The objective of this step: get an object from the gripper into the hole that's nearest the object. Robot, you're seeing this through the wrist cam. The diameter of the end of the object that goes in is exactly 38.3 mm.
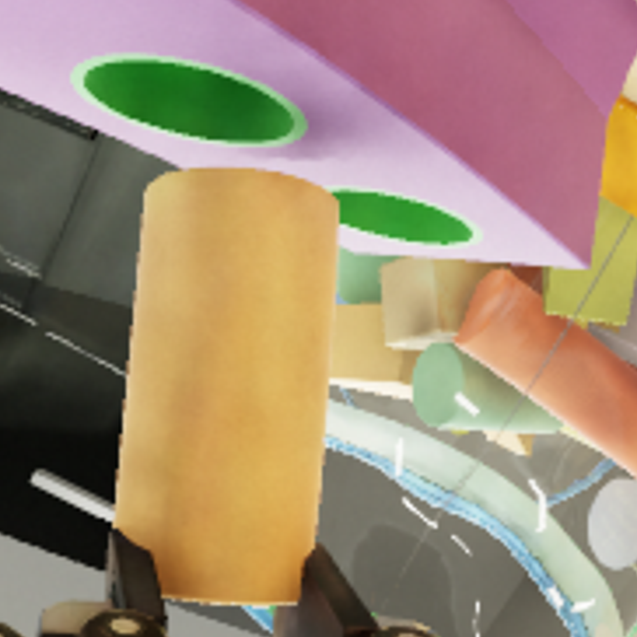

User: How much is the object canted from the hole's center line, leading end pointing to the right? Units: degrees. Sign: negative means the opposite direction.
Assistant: -8
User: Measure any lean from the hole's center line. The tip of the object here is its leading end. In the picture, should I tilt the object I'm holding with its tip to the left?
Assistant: No
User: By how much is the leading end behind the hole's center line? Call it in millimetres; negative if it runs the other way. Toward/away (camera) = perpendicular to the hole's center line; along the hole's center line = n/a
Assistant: +6.7
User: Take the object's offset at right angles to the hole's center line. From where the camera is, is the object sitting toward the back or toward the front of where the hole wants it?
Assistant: back
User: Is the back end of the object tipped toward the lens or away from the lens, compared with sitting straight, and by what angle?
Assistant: Toward the lens, 4°
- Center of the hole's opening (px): (188, 104)
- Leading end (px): (242, 197)
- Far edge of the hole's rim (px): (185, 135)
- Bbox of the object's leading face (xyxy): [145, 164, 339, 224]
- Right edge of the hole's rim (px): (293, 128)
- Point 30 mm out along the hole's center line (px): (154, 254)
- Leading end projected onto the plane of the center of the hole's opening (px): (256, 131)
